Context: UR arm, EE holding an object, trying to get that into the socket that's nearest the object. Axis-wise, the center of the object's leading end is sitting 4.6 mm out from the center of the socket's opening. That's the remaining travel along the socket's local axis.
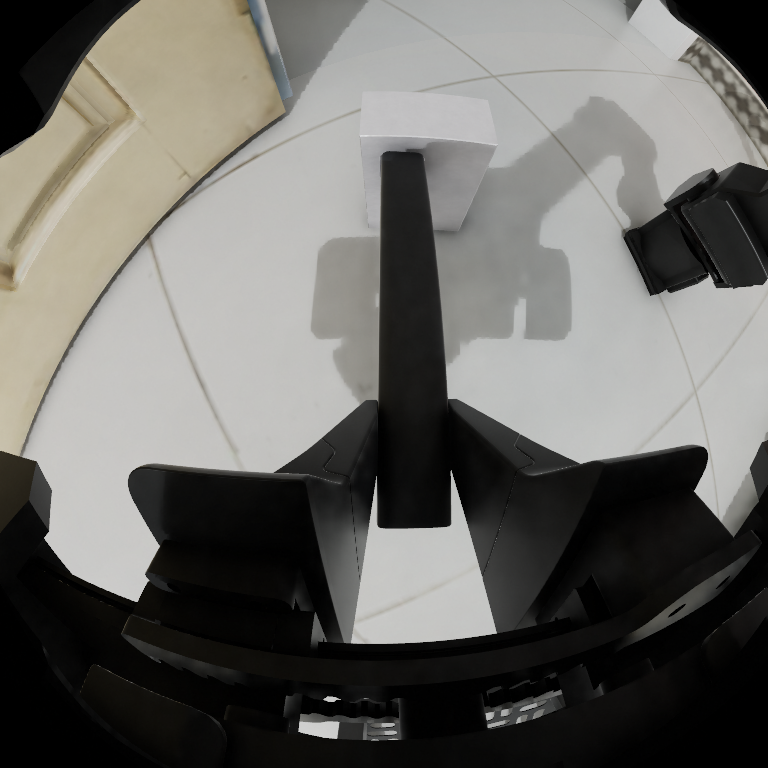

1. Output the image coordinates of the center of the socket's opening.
(401, 167)
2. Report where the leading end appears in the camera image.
(401, 167)
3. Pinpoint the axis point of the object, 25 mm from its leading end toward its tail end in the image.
(403, 194)
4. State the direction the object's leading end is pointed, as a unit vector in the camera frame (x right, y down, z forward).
[0.00, -0.95, 0.32]
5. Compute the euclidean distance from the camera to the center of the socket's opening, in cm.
20.0 cm
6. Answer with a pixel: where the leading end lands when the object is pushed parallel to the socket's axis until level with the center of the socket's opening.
(401, 161)
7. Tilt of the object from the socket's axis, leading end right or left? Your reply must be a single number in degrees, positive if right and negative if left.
-1
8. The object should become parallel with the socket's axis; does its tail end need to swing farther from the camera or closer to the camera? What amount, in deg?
17° farther
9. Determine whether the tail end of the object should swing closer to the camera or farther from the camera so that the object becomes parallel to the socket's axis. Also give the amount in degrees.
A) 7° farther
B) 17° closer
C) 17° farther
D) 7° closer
C
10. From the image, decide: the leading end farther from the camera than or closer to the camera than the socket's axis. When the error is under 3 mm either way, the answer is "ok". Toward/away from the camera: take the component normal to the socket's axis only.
closer
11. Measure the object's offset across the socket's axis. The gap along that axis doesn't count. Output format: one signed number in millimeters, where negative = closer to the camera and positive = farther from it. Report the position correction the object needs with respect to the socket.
5.6
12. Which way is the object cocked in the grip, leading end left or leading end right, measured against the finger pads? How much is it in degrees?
1° right
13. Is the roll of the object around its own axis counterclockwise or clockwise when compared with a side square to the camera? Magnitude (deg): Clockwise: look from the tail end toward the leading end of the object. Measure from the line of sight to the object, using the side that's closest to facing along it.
7° clockwise
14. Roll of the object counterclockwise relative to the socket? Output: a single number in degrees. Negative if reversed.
-2
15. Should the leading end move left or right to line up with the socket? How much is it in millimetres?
0.2 mm left
